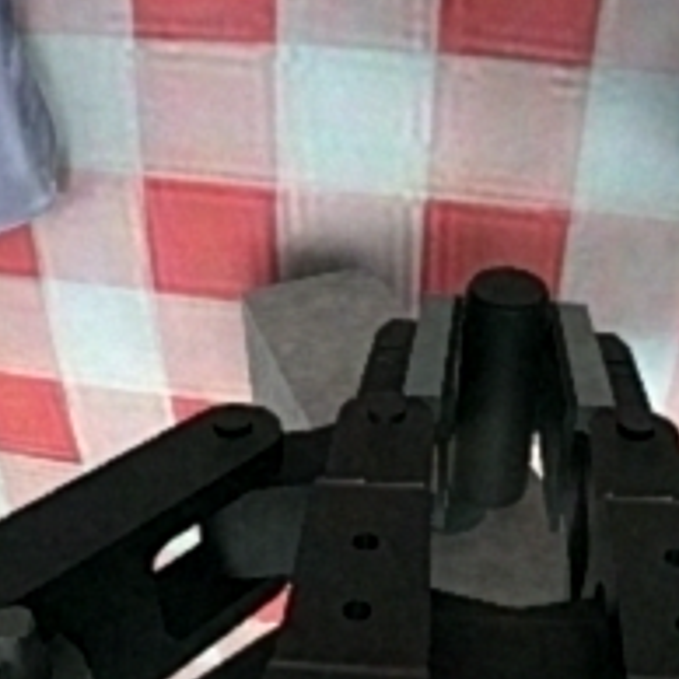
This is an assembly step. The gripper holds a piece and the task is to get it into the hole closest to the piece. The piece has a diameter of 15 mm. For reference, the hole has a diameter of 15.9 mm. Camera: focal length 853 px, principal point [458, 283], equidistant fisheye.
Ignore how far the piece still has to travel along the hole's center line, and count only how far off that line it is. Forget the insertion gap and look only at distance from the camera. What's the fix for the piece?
Move it away from the camera.
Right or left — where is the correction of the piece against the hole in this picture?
Left
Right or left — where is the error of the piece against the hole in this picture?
Right
